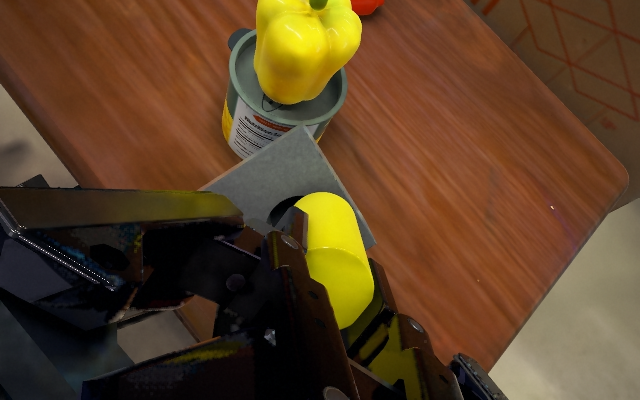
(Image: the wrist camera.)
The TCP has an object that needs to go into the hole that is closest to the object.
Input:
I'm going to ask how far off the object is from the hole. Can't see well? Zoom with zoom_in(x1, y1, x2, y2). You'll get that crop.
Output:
zoom_in(240, 120, 410, 290)
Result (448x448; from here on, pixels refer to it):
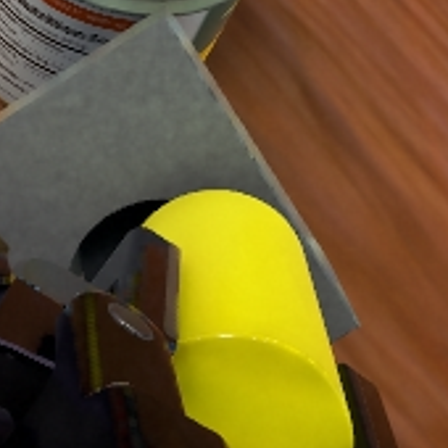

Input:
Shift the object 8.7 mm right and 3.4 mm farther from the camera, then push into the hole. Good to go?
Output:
Not yet. That move goes the wrong way. Tilt the object's tail end 5° closer to the camera, pivoting on its leading end. Move the object 8.7 mm left and 3.4 mm farther from the camera. Then slide it straight in.

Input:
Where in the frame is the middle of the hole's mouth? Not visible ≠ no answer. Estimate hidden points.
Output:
(162, 293)

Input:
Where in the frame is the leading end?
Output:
(215, 275)

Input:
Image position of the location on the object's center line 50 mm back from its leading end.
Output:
(225, 419)

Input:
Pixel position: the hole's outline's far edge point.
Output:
(166, 384)

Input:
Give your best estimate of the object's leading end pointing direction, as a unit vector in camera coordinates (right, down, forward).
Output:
[-0.02, -0.30, 0.95]

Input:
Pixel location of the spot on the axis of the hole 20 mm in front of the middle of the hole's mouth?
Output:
(161, 331)

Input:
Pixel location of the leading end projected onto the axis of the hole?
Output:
(162, 298)

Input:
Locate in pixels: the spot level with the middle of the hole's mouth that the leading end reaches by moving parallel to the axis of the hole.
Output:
(214, 271)

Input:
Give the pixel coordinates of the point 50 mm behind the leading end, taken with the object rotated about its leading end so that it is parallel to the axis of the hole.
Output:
(228, 385)
